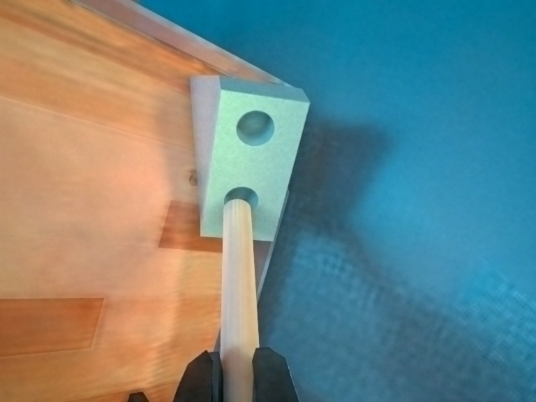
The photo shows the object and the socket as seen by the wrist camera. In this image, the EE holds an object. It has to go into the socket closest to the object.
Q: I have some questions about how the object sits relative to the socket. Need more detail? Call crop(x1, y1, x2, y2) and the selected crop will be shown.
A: crop(180, 160, 300, 280)
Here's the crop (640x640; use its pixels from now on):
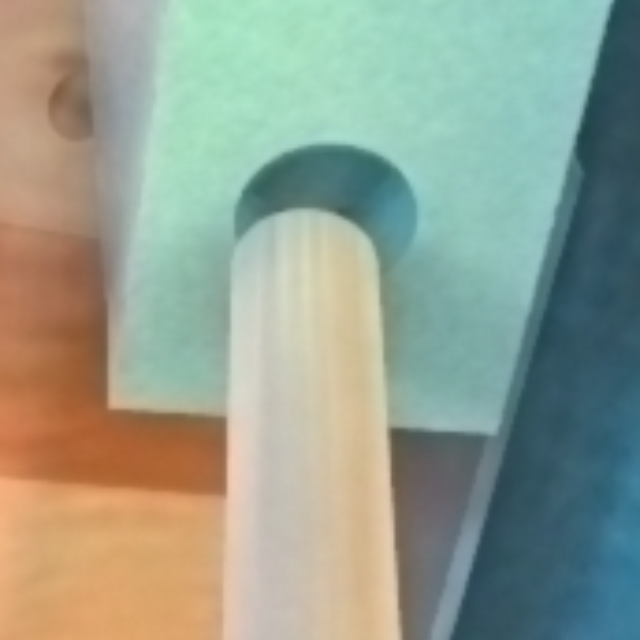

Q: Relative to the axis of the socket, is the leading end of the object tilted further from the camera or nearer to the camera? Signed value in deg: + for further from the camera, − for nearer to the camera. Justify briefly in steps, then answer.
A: Leading end at (304, 263)
30 mm back along its center line: (305, 470)
If it were straight, that would be at (328, 453)
The difference has a component of 15.4 px further from the camera
At about 8.24 px/mm, that's 15.4 / 8.24 = 1.9 mm
Its tail end leans asin(1.9 / 30) = 4° that way, so its leading end points nearer to the camera
=> -4

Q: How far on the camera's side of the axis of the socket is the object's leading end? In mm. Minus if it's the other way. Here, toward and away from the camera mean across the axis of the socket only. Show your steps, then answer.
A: Leading end at (304, 263), socket at (326, 220)
Gap along the axis ≈ 1.8 mm
Pushed straight in, it lands at (303, 253)
Its miss has a component of 29.6 px further from the camera
Scale that way ≈ 7.9 px/mm
Offset = 29.6 / 7.9 = 3.7 mm
=> -3.7

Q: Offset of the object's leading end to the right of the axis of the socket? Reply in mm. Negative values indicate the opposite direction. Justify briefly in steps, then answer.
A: Leading end at (304, 263), socket at (326, 220)
Gap along the axis ≈ 1.8 mm
Pushed straight in, it lands at (303, 253)
Its miss has a component of 27.0 px to the left
Scale that way ≈ 9.68 px/mm
Offset = 27.0 / 9.68 = 2.8 mm
=> -2.8

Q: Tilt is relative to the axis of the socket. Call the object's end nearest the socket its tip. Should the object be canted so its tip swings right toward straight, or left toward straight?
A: Left

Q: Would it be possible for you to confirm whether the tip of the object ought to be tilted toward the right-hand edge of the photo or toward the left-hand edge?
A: It ought to be tilted toward the left-hand edge.

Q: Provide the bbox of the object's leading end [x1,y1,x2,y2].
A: [231, 206, 377, 318]

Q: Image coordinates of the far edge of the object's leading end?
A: (312, 318)

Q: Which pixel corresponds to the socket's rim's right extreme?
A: (417, 208)

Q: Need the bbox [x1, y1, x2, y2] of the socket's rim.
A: [234, 143, 417, 294]

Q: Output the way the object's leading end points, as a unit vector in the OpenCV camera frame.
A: [-0.06, -0.62, 0.78]

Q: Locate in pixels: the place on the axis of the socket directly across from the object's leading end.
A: (327, 230)
